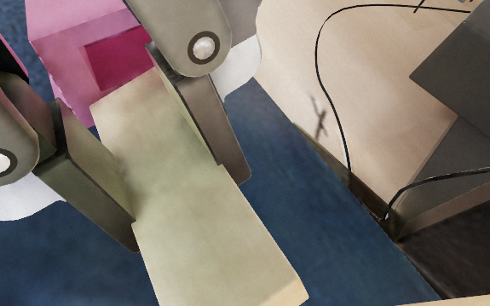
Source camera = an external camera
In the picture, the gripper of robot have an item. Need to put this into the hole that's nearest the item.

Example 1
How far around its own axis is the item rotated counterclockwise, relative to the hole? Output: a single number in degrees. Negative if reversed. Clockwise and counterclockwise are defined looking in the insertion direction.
10
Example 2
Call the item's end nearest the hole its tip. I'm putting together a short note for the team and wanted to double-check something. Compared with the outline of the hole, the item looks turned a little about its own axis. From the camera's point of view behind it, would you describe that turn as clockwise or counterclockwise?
Counterclockwise
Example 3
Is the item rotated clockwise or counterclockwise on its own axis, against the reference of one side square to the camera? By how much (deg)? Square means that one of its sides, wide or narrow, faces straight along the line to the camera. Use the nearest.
Counterclockwise, 7°
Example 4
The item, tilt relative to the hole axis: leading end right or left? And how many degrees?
Left, 1°
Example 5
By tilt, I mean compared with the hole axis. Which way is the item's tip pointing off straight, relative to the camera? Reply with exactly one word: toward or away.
toward
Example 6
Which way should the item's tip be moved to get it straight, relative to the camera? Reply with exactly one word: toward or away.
away
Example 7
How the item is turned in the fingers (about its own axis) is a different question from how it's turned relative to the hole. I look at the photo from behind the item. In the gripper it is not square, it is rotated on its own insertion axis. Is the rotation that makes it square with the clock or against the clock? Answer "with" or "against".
with
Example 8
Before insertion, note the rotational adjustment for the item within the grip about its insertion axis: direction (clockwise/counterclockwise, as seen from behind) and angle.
Clockwise, 2°
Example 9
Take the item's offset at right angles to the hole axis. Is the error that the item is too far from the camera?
Yes
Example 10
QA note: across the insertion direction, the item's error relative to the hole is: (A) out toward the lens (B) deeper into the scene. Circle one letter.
B
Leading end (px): [134, 101]
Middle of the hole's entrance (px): [129, 55]
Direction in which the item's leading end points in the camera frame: [-0.47, -0.57, 0.67]
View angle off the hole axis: 28°
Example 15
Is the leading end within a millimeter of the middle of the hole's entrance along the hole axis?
Yes
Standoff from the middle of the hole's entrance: 1 mm
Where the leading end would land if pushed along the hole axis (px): [133, 100]
